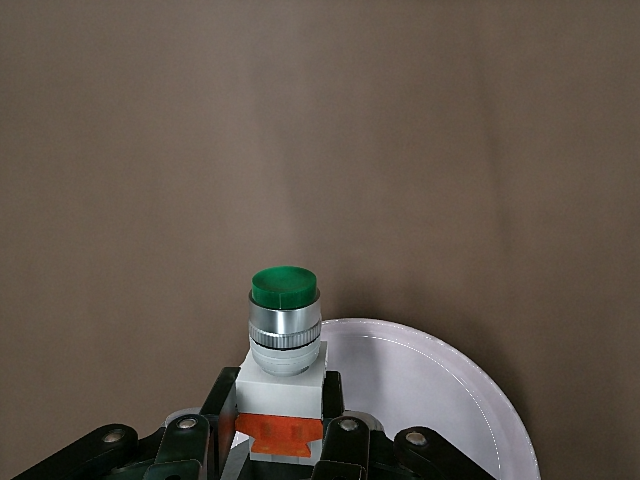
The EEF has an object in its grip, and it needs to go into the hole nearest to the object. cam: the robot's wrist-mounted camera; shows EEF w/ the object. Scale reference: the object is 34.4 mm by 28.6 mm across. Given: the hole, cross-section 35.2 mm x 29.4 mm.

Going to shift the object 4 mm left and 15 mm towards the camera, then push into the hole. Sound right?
No. That move goes the wrong way. Swing the object's back end 6 degrees left and 21 degrees away from the camera, pivoting on its leading end. Roll it 3 degrees counterclockwise, as seen from its back end. Shift the object 4 mm left and 15 mm away from the camera. Then push it straight in.
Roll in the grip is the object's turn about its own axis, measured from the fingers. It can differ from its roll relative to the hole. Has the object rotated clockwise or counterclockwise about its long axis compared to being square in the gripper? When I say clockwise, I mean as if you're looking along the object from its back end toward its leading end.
Clockwise
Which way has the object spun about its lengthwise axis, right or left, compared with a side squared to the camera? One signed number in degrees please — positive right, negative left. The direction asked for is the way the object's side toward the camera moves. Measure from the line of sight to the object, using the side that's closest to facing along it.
-11
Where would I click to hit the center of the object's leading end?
(287, 453)
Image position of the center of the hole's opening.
(278, 463)
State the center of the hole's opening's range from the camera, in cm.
20.7 cm
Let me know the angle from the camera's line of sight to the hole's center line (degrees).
62
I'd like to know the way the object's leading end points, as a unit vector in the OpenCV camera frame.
[-0.01, 0.94, 0.33]
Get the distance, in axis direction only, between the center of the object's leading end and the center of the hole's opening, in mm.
11
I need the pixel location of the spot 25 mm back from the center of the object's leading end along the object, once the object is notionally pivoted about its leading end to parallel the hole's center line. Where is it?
(277, 395)
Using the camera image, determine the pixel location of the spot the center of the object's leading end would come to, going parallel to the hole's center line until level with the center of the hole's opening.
(291, 478)
